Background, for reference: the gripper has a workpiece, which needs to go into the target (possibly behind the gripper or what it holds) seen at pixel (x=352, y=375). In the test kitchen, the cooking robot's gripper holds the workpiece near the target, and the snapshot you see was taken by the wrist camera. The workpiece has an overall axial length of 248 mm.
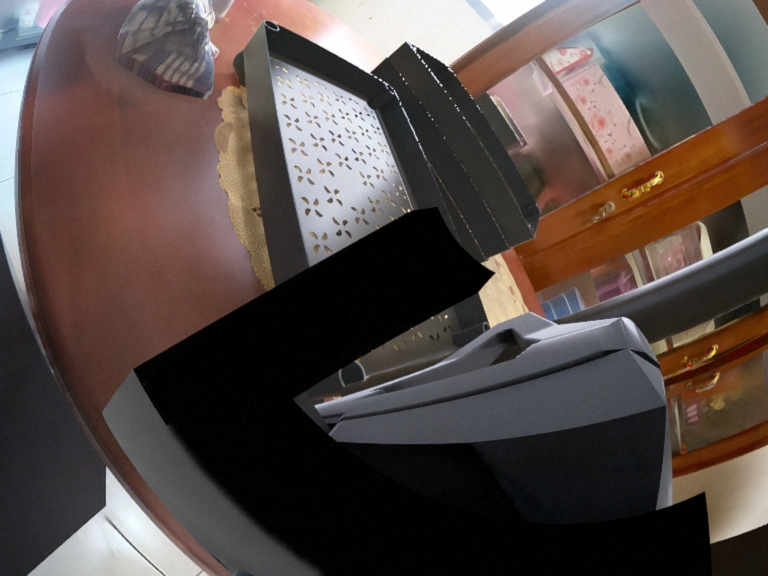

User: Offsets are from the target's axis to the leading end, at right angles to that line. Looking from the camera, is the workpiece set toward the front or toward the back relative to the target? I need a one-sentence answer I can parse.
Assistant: It is set toward the front.
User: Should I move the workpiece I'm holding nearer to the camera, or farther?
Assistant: I should move it farther.
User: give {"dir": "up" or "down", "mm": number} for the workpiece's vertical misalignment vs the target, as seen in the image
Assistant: {"dir": "down", "mm": 10.3}
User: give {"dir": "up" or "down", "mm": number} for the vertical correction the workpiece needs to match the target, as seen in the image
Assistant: {"dir": "up", "mm": 10.3}
